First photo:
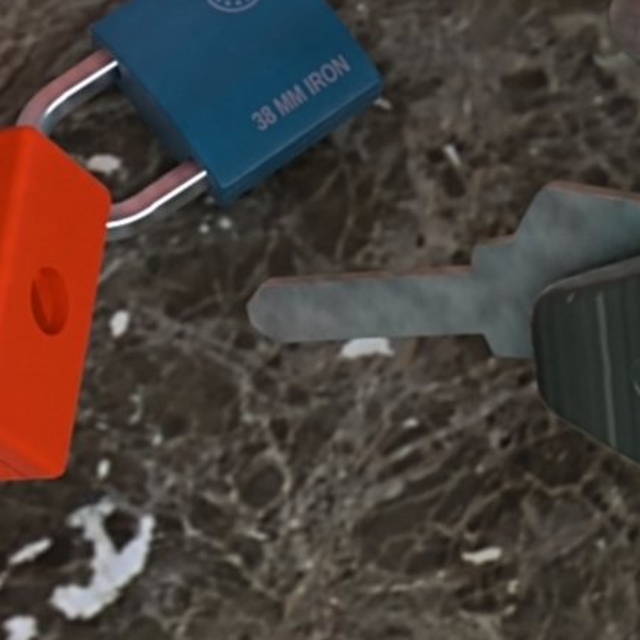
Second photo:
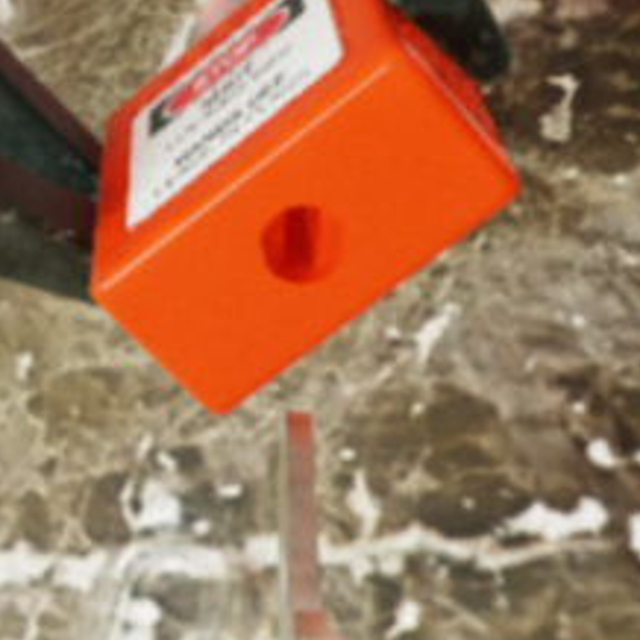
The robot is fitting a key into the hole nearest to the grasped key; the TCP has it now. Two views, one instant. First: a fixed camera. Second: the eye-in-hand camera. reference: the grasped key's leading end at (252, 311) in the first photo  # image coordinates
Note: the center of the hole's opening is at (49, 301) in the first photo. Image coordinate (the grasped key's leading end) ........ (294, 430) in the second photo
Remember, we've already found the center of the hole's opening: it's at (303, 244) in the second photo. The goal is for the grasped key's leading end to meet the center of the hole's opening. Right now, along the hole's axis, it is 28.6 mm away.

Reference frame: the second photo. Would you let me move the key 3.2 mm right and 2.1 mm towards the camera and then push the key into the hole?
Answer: No. Swing the key's tail end 3° right, pivoting on its leading end. Then make that move, and guide it straight in.
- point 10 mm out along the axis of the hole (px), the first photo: (119, 294)
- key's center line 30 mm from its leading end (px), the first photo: (490, 297)
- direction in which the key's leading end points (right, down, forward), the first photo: [-0.80, -0.01, 0.60]
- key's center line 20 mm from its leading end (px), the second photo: (298, 589)
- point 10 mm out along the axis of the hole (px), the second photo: (311, 294)
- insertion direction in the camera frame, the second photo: [-0.02, -0.43, 0.90]
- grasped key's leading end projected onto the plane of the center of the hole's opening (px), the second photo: (272, 268)
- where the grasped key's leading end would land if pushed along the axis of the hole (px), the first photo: (44, 330)
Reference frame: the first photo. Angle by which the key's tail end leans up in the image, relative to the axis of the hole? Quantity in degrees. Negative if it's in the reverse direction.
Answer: -1
